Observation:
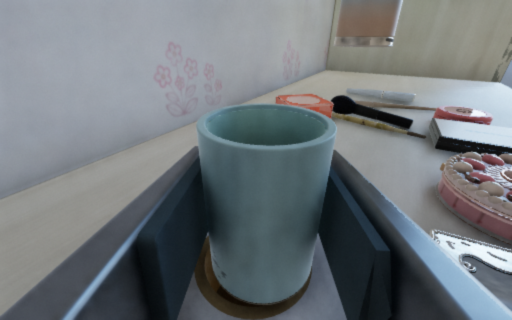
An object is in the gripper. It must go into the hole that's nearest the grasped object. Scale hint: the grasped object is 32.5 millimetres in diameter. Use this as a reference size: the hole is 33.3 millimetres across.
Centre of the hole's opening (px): x=253, y=257
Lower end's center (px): x=261, y=257
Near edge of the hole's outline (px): x=251, y=306
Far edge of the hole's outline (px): x=254, y=223
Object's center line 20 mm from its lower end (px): x=262, y=211
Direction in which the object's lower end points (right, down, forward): [-0.01, 0.88, 0.47]
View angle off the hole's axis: 39 degrees
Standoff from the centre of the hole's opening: 2.6 mm
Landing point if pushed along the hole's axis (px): x=261, y=262
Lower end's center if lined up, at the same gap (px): x=253, y=252

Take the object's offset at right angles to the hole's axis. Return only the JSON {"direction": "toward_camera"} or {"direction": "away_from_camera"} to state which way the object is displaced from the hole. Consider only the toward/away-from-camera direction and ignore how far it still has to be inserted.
{"direction": "toward_camera"}

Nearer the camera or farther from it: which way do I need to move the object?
Farther from it.

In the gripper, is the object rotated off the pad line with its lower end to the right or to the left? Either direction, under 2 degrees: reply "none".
none

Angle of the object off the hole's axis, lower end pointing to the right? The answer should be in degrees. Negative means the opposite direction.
0
